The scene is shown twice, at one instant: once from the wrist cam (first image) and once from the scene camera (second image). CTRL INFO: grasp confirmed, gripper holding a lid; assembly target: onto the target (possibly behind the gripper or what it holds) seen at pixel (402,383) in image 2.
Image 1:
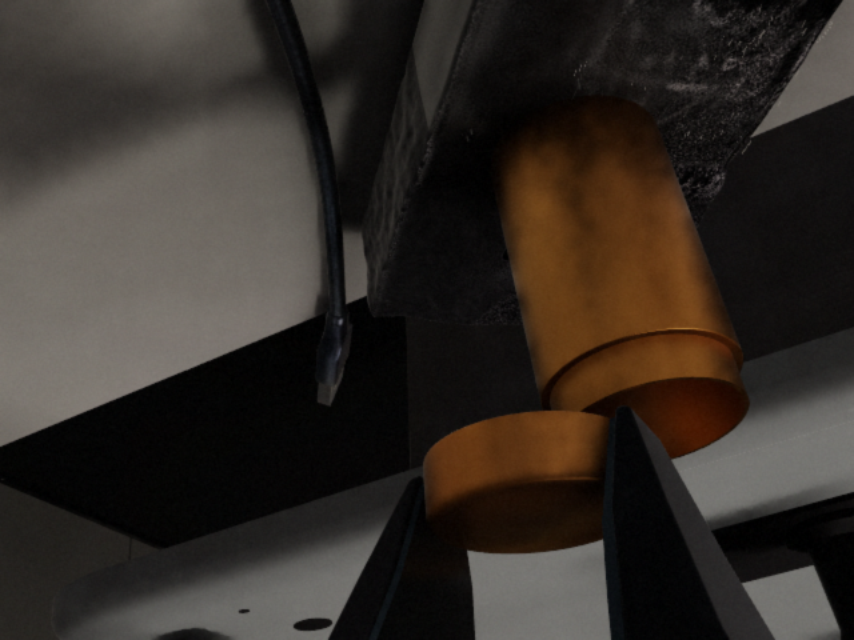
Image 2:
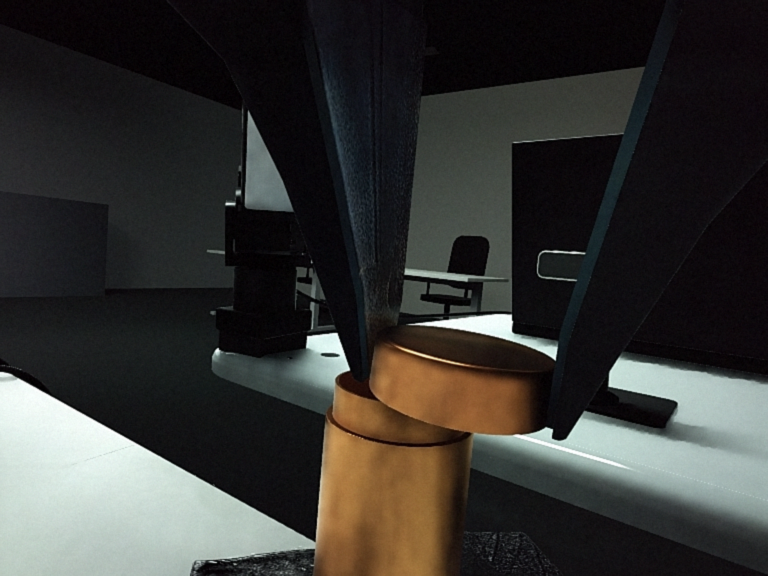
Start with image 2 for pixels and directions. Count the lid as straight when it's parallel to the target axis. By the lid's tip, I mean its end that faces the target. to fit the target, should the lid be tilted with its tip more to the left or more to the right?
right
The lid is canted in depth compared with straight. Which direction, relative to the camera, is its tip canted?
Away from the camera
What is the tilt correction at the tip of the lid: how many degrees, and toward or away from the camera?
1.5° toward the camera
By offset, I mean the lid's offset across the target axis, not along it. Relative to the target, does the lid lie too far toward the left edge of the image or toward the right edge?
It lies too far toward the right edge.
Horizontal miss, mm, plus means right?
11.3 mm
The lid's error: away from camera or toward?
Toward the camera.
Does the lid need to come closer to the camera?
No.
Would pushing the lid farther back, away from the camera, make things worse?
No
